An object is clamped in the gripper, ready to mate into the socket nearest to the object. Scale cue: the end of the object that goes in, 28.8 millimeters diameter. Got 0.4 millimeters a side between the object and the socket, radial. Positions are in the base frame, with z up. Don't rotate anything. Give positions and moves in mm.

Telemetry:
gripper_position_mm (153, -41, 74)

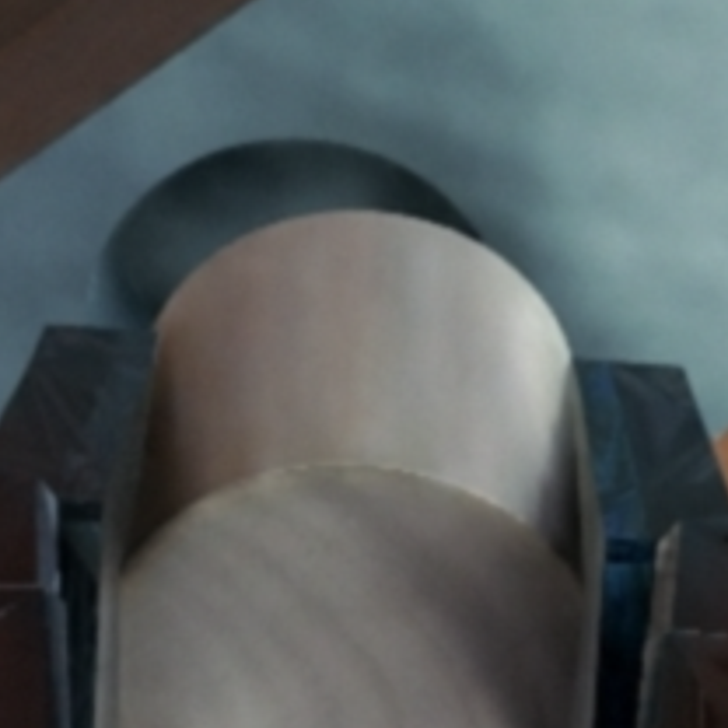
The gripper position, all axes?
(153, -41, 74)
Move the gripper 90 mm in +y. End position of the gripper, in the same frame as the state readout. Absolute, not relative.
(153, 49, 74)
